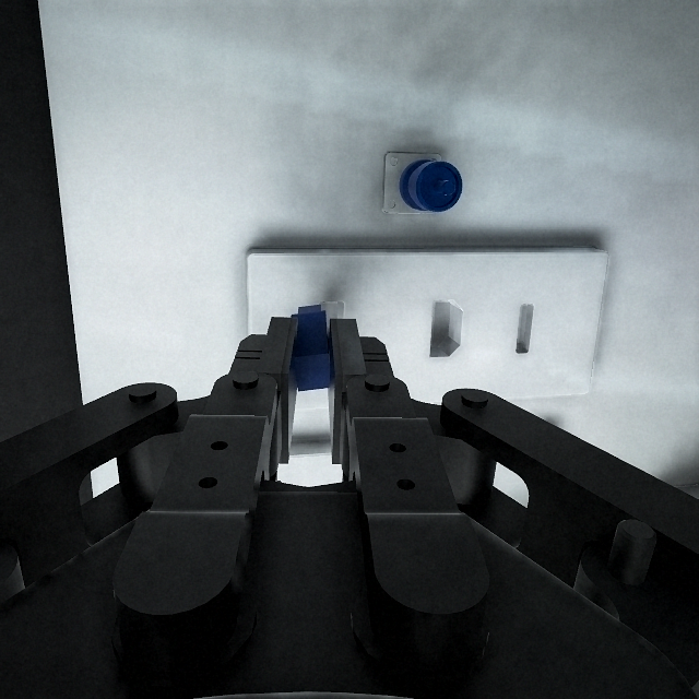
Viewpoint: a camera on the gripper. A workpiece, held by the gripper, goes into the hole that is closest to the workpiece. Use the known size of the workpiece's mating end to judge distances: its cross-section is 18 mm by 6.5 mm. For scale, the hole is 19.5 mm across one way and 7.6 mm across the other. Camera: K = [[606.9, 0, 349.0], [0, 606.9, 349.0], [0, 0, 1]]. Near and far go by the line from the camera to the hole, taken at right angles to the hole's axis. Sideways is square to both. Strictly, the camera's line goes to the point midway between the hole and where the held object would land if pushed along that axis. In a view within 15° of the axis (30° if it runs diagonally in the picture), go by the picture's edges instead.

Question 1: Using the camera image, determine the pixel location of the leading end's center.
(314, 334)
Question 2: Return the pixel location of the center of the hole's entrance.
(331, 333)
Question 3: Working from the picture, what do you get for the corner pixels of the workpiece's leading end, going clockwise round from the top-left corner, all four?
(298, 307), (321, 304), (329, 361), (307, 364)
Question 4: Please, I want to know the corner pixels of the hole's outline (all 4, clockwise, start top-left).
(319, 302), (344, 301), (342, 362), (318, 363)
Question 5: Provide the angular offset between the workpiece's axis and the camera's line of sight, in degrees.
21
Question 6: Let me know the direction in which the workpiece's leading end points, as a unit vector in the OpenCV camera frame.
[-0.04, -0.39, 0.92]
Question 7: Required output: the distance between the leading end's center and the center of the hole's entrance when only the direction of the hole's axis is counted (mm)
8.6
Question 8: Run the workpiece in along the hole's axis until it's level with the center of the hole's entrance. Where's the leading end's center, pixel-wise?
(309, 327)
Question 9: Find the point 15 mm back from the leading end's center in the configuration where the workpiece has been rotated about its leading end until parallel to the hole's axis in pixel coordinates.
(322, 350)
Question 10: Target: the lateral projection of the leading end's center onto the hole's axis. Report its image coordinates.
(336, 340)
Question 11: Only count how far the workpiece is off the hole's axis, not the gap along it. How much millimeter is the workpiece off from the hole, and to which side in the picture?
4.7 mm to the left
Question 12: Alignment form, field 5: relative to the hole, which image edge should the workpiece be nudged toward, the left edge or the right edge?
Right edge
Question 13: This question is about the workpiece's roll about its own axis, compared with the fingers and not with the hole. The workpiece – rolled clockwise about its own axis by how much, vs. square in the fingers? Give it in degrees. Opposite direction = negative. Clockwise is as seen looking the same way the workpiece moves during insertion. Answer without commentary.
-9
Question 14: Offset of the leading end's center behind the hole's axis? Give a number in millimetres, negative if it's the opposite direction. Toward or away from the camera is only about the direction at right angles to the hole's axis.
-5.1
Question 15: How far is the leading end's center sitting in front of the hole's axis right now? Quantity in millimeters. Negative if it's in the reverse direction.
5.1
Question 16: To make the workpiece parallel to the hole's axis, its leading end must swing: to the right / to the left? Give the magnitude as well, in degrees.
11 degrees left
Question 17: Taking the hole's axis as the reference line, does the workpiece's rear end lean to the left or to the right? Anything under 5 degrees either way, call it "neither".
left
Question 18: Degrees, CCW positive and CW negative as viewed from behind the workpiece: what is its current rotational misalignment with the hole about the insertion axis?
9°
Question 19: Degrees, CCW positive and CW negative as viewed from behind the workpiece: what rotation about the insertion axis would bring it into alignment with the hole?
-9°
